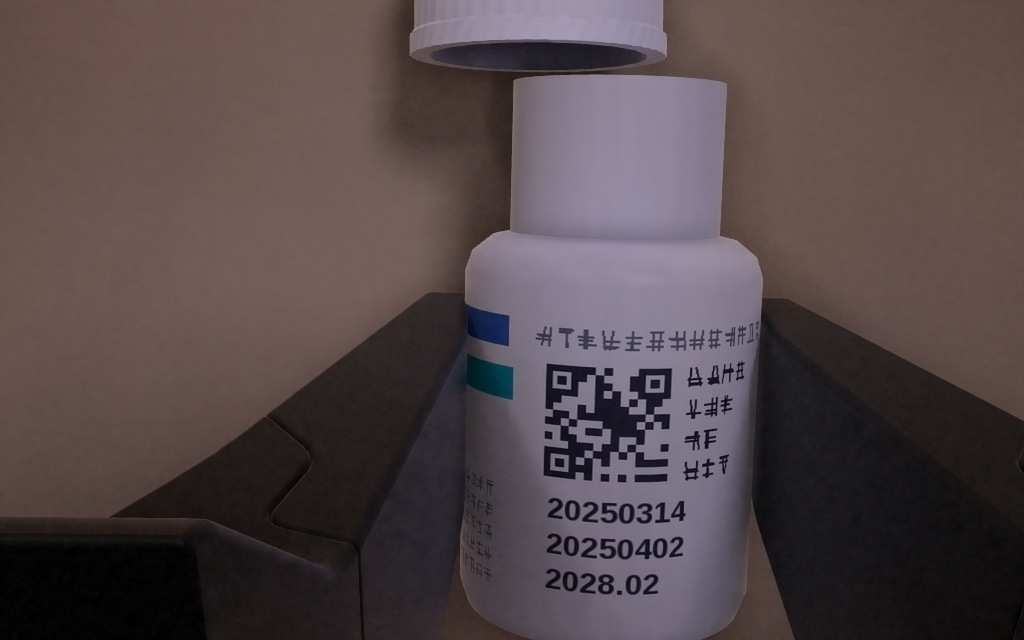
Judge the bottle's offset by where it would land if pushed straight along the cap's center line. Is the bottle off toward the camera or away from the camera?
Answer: toward the camera
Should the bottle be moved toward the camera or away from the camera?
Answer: away from the camera
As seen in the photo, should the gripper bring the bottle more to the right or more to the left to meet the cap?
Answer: It should bring it more to the left.
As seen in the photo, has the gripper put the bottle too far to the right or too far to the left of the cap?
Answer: It has put it too far to the right.
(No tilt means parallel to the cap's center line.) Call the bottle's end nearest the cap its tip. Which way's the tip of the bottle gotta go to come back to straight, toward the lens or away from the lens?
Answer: Away
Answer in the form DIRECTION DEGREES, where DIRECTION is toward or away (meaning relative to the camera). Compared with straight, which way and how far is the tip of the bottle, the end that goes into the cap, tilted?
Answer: toward 2
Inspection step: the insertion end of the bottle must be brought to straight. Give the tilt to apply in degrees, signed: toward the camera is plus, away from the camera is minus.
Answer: -2°
